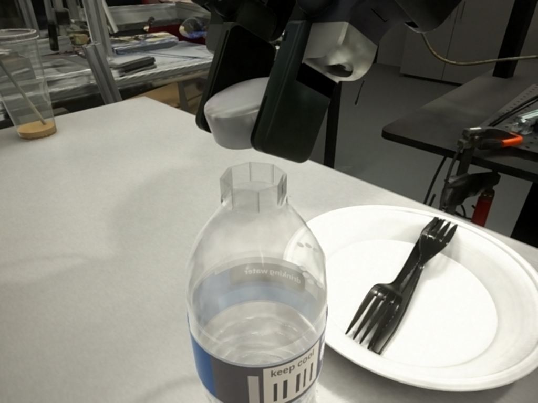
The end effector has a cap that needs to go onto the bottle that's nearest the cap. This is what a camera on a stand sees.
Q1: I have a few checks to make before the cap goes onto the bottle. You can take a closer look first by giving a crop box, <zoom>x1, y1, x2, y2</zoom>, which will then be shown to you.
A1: <zoom>160, 70, 310, 220</zoom>
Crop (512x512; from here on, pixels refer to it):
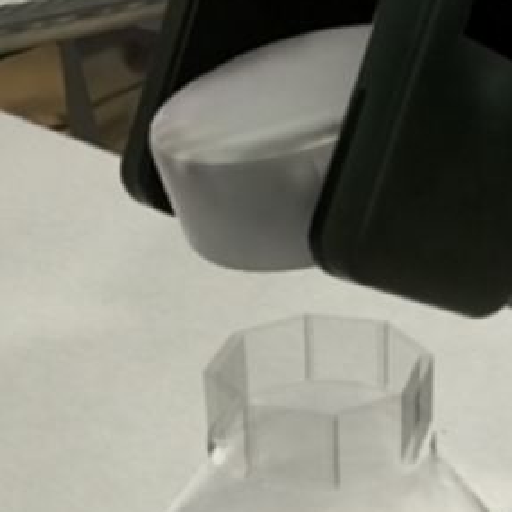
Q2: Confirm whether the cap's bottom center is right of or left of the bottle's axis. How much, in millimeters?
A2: right, 1.3 mm
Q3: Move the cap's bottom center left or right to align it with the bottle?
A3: left
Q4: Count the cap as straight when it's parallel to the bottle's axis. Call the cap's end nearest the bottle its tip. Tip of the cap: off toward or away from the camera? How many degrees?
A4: Away, 5°
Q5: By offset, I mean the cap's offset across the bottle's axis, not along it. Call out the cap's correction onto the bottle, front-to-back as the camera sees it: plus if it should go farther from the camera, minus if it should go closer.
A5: -3.2 mm
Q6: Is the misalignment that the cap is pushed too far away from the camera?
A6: Yes
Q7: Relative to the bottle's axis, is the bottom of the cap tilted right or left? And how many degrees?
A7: right, 14 degrees
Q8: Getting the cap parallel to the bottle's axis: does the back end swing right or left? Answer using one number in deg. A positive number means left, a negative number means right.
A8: -14
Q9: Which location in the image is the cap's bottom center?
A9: (327, 197)
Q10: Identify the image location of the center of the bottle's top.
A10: (319, 362)
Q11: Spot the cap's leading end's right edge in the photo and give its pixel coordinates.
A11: (472, 161)
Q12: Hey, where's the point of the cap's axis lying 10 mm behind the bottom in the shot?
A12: (300, 105)
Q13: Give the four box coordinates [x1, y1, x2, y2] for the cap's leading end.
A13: [186, 128, 472, 278]
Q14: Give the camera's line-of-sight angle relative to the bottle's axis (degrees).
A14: 62 degrees
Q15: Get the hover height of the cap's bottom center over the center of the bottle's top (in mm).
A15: 17.0 mm
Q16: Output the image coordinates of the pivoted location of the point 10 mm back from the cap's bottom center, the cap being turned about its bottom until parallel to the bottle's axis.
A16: (325, 98)
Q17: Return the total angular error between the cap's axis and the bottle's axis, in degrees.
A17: 15 degrees
